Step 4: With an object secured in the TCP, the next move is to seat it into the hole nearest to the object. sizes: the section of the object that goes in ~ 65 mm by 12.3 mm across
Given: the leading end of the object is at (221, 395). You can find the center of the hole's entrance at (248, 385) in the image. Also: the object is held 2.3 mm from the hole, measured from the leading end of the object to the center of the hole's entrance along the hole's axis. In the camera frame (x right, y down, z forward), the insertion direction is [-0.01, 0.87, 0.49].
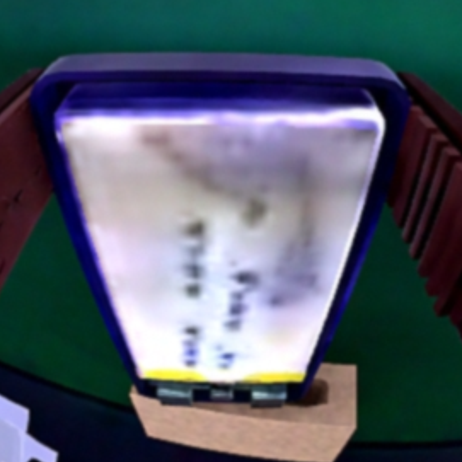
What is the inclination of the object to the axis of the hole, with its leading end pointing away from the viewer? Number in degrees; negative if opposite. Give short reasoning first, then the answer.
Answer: If it were straight, the object would be seen about 26° from end-on
It's seen about 20° from end-on
Its back end leans 26 - 20 = 6° toward the viewer, so its leading end points away from the viewer
=> 6

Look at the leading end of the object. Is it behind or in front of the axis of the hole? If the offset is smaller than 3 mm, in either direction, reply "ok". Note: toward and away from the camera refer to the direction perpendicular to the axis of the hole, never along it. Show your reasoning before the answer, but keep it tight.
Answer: Leading end at (221, 395), hole at (248, 385)
Gap along the axis ≈ 2.3 mm
Pushed straight in, it lands at (221, 397)
Its miss has a component of 12.9 px toward the viewer
Scale that way ≈ 2.06 px/mm
Offset = 12.9 / 2.06 = 6.3 mm
=> in front

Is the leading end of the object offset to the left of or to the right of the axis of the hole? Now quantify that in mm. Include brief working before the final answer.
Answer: Leading end at (221, 395), hole at (248, 385)
Gap along the axis ≈ 2.3 mm
Pushed straight in, it lands at (221, 397)
Its miss has a component of 26.2 px to the left
Scale that way ≈ 2.44 px/mm
Offset = 26.2 / 2.44 = 10.7 mm
=> 10.7 mm left

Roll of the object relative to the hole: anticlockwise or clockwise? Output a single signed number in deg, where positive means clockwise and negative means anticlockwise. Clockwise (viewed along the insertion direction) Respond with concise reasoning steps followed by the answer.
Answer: Across its leading end, its midline runs from (149, 391) to (294, 394)
Matched to the hole, that would run from (151, 380) to (293, 405)
So it's rolled about 10° anticlockwise
=> -10
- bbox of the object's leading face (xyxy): [147, 378, 295, 407]
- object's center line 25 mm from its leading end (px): (221, 372)
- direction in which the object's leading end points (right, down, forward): [-0.02, 0.81, 0.58]
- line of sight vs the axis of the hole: 28°
